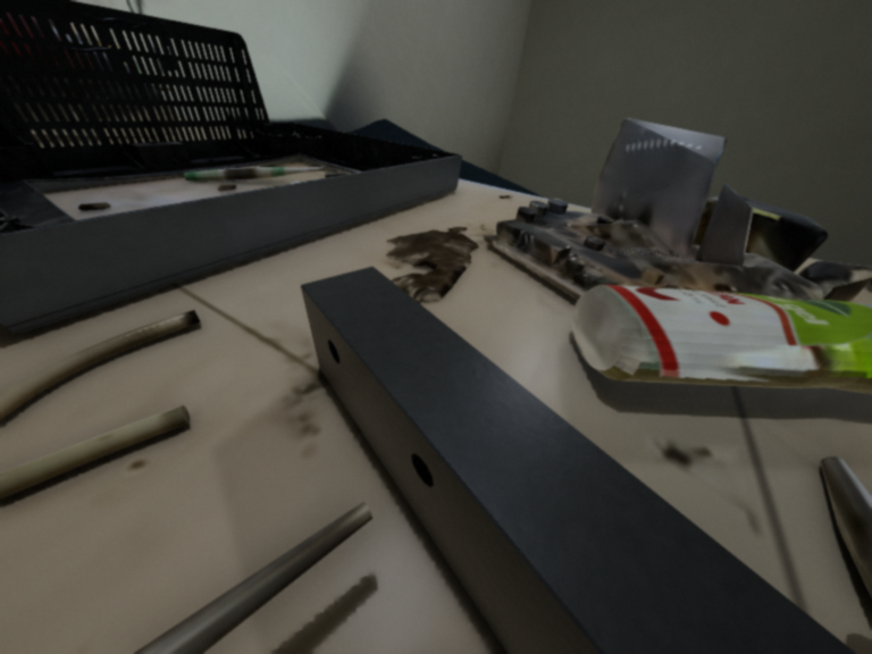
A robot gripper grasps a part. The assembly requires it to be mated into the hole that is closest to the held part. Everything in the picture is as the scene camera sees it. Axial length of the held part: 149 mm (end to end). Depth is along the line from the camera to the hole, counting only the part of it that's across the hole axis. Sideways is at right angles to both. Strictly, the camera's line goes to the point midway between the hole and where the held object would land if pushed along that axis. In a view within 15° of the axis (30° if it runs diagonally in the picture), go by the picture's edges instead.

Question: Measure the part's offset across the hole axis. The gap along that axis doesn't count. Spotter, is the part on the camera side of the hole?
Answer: Yes
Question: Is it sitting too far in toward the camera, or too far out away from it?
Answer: Too far in toward the camera
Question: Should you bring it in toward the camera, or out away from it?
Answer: Out away from it
